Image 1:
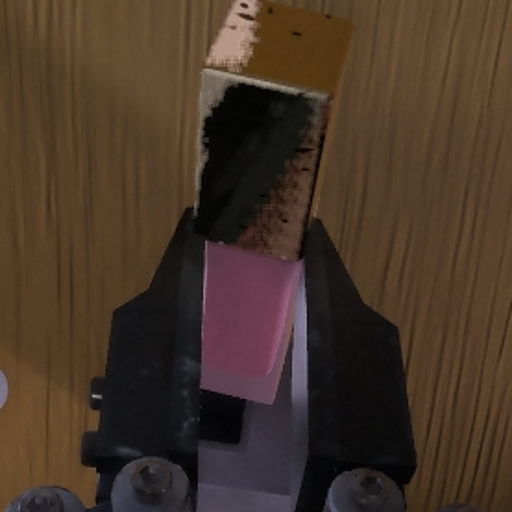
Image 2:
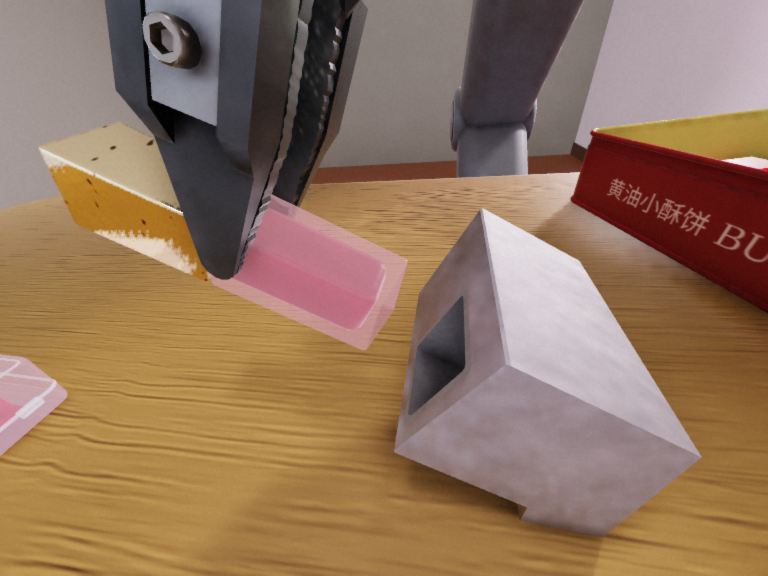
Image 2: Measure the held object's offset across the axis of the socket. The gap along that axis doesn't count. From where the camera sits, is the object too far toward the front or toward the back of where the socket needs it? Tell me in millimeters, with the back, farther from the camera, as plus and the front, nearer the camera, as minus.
+6.9 mm
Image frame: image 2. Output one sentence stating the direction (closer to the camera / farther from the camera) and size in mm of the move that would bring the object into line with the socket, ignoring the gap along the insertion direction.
Move it 6.9 mm closer to the camera.
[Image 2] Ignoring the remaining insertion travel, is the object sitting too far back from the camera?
Yes.
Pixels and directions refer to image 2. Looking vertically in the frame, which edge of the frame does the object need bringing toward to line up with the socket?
The bottom edge
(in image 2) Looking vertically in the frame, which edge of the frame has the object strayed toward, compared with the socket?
The top edge
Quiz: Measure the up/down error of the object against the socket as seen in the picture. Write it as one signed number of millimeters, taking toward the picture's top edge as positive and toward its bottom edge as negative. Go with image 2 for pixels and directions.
+6.2 mm
